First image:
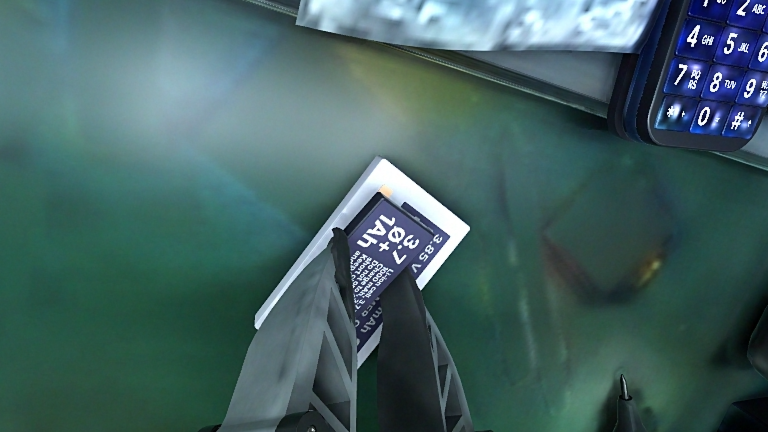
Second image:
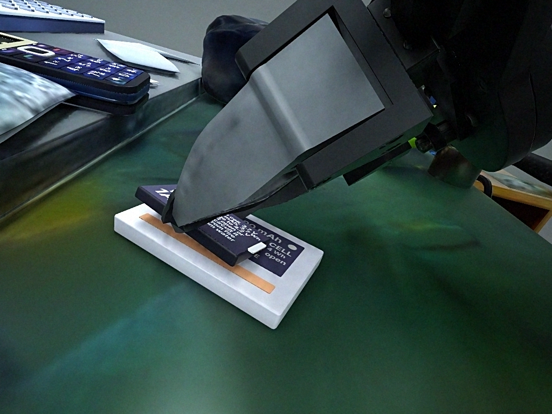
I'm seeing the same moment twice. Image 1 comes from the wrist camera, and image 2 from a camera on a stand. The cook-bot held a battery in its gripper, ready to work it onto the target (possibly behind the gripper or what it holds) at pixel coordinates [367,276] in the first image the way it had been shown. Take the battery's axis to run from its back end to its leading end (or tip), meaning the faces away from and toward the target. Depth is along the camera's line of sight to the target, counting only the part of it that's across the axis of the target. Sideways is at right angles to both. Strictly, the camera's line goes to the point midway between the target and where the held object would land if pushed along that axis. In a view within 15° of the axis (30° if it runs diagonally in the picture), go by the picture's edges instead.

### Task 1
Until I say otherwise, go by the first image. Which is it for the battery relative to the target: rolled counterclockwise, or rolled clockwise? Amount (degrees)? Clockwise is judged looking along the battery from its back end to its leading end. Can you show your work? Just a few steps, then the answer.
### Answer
Across its leading end, its midline runs from (317, 307) to (405, 210)
Matched to the target, that would run from (318, 307) to (404, 209)
So it's rolled about 1° clockwise
Answer: Clockwise, 1 degree
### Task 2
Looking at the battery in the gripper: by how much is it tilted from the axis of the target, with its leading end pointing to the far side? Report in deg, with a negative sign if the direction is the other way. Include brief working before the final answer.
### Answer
If it were straight, the battery would be seen about 28° from end-on
It's seen about 44° from end-on
Its back end leans 44 - 28 = 16° to the far side, so its leading end points to the near side
Answer: -16
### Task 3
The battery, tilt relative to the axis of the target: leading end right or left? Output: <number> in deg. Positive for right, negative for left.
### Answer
-1
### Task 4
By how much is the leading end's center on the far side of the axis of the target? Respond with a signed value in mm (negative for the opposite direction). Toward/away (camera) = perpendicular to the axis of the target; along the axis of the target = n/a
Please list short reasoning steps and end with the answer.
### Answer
The first image: leading end at (360, 260), target at (367, 276)
The second image: leading end at (204, 224), target at (226, 233)
Let g be the gap along the axis, d the offset away from the first image's camera, and s the offset to the right in the first image
s ≈ 0.4 mm
In the first image it looks -6.6 mm out along the axis: 0.52 g + 0.86 d = -6.6
In the second image it looks 2.1 mm out along the axis: 0.82 g + 0.33 d + 0.46 s = 2.1
Solving: g = 7.2 mm, d = -12.0 mm
Answer: -12.0
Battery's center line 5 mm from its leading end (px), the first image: (365, 268)
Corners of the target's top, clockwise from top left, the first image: (383, 156), (472, 228), (354, 375), (252, 328)
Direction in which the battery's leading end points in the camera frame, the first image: [-0.40, -0.52, 0.76]
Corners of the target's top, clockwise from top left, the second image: (112, 214), (192, 183), (325, 250), (280, 315)
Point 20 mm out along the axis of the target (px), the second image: (234, 196)
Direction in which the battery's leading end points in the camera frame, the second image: [-0.45, 0.85, 0.26]
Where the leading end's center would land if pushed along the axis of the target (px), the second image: (201, 237)
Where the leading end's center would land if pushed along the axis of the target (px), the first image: (356, 252)
